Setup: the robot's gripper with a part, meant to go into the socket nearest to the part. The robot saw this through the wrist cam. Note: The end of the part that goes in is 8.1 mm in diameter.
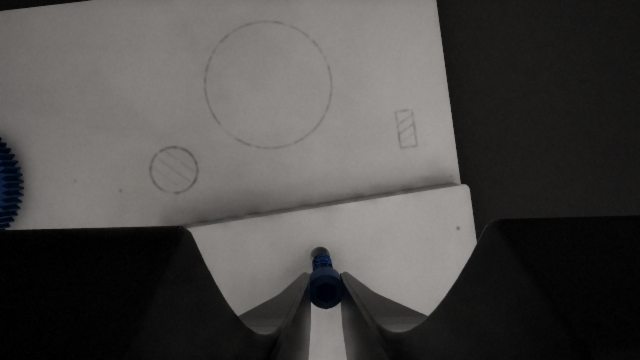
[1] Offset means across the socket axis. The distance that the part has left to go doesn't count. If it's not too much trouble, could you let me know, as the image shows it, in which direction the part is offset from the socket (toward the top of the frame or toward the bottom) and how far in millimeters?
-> Toward the top of the frame, 1.1 mm
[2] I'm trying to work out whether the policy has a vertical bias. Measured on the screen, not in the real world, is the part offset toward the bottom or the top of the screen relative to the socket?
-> Top
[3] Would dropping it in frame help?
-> Yes
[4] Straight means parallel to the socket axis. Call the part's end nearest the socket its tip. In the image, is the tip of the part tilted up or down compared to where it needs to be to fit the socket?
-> up
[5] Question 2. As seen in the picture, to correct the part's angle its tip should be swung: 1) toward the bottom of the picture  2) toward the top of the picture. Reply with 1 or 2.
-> 1
